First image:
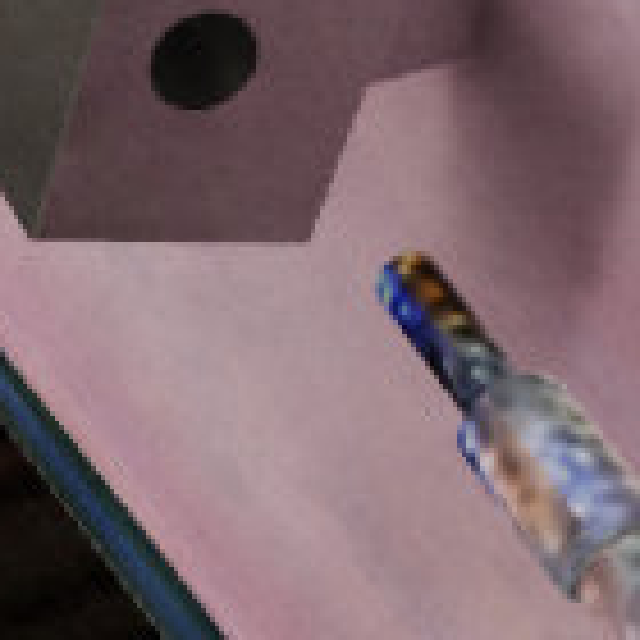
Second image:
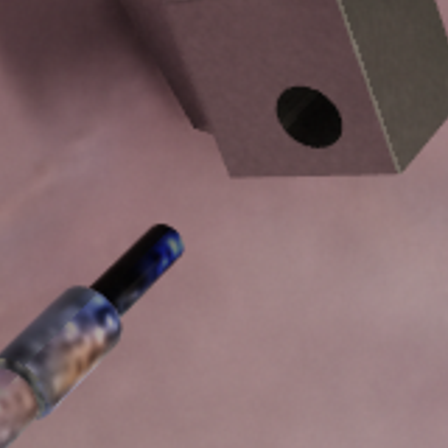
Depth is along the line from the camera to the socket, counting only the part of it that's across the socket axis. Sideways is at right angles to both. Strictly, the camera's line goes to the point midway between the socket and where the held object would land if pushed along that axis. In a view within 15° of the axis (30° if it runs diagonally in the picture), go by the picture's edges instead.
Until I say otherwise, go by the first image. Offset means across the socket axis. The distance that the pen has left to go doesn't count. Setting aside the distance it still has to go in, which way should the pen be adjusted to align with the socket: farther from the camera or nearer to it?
Nearer
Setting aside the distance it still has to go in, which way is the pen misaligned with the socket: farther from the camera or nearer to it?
Farther
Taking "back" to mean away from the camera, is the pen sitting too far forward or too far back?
too far back
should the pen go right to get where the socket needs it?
no
